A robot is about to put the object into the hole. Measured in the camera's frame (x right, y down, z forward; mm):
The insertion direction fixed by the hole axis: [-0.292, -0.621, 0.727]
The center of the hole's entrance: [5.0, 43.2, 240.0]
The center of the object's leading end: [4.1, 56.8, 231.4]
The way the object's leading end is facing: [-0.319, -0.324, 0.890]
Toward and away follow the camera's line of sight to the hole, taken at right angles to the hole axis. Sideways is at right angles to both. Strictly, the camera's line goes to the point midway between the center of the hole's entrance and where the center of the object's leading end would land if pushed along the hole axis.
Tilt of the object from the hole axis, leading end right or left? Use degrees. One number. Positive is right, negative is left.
-7

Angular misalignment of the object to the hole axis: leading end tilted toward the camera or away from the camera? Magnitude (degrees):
18° away

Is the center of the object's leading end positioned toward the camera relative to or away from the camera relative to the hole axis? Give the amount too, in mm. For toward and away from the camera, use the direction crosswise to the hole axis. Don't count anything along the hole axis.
3.4 mm away

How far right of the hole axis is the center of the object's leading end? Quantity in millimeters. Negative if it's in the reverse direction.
-6.4
